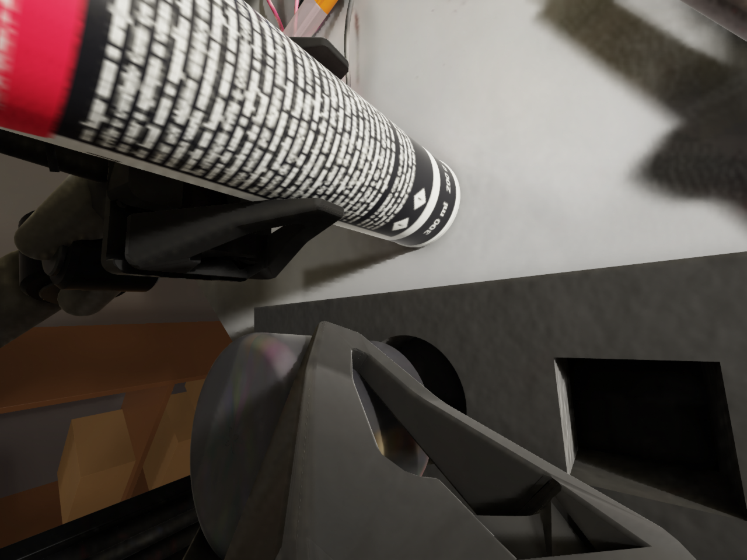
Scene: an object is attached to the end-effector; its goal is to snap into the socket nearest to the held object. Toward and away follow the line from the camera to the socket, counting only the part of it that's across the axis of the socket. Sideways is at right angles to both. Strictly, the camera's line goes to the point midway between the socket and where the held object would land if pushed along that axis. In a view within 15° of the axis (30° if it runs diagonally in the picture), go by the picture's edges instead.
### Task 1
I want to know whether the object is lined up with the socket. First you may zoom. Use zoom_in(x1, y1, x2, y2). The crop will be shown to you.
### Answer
zoom_in(160, 100, 620, 560)
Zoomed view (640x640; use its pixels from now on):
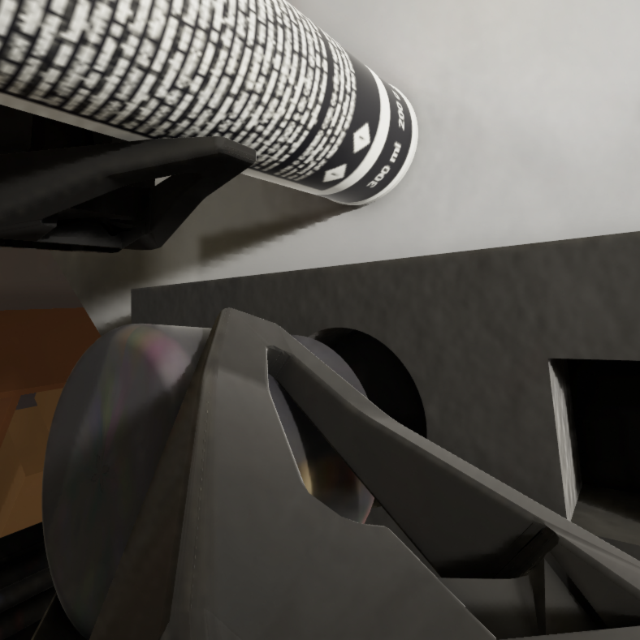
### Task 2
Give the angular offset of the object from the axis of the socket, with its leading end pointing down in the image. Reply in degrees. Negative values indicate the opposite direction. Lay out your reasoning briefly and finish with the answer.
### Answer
Leading end at (288, 439)
50 mm back along its center line: (102, 472)
If it were straight, that would be at (103, 518)
The difference has a component of 43.1 px up in the image
At about 6.2 px/mm, that's 43.1 / 6.2 = 7.0 mm
Its rear end leans asin(7.0 / 50) = 8° that way, so its leading end points down in the image
Answer: 8
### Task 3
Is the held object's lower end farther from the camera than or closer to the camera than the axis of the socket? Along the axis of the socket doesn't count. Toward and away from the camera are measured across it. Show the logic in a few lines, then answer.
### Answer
Leading end at (288, 439), socket at (343, 414)
Gap along the axis ≈ 31.5 mm
Pushed straight in, it lands at (351, 413)
Its miss has a component of 7.6 px closer to the camera
Scale that way ≈ 2.58 px/mm
Offset = 7.6 / 2.58 = 2.9 mm
Answer: closer
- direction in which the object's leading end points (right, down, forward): [0.64, 0.20, 0.74]
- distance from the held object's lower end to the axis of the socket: 3.0 mm
